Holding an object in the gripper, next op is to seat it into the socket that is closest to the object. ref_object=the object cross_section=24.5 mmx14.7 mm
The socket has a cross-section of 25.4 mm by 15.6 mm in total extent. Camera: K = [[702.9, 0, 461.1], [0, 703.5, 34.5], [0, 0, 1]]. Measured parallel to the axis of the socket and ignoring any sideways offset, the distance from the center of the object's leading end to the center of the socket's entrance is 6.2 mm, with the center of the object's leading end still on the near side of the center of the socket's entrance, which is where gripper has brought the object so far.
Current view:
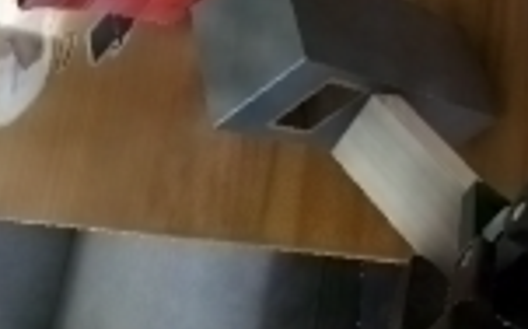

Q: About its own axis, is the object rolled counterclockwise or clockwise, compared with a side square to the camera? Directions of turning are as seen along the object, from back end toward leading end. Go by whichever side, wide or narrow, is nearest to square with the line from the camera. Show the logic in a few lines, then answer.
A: Across its leading end, its midline runs from [343, 152] to [386, 93]
Square to the camera, that would run from [336, 149] to [393, 96]
So it's rolled about 25° counterclockwise
Final answer: Counterclockwise

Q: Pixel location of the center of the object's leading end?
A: [364, 123]

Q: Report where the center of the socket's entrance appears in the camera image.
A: [318, 107]

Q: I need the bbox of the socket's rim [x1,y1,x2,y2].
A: [272, 82, 364, 130]

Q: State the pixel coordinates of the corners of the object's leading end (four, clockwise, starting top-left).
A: [373, 92], [398, 94], [357, 151], [329, 152]

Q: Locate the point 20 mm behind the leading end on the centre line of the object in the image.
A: [404, 165]

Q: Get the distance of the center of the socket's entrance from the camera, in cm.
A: 22.5 cm

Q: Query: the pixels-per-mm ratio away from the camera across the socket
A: 1.5

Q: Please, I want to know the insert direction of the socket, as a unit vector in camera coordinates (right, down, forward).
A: [-0.33, -0.81, 0.48]

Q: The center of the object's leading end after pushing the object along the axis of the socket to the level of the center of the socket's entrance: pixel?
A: [359, 106]
